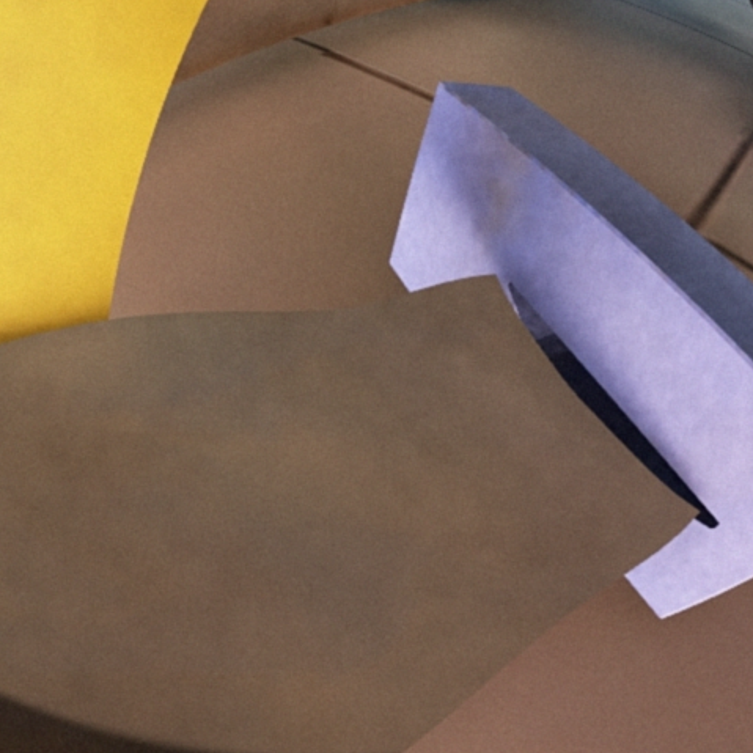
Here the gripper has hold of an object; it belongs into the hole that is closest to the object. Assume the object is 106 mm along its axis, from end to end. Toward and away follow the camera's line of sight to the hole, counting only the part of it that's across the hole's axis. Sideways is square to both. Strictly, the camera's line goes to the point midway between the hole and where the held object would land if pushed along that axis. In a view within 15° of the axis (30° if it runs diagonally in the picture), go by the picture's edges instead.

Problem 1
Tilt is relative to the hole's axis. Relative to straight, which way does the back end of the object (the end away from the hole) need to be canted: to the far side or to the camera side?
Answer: Far side
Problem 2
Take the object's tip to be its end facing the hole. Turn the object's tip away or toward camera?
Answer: toward
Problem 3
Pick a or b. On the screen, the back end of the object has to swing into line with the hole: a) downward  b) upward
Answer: a
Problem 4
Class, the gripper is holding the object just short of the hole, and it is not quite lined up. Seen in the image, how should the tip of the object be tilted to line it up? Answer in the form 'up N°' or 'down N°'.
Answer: up 3°
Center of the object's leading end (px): [585, 391]
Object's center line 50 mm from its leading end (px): [305, 486]
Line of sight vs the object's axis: 39 deg
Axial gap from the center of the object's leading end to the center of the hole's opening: 2.1 mm
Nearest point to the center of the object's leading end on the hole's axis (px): [592, 410]
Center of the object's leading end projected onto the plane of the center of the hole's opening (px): [593, 387]
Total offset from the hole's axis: 3.6 mm
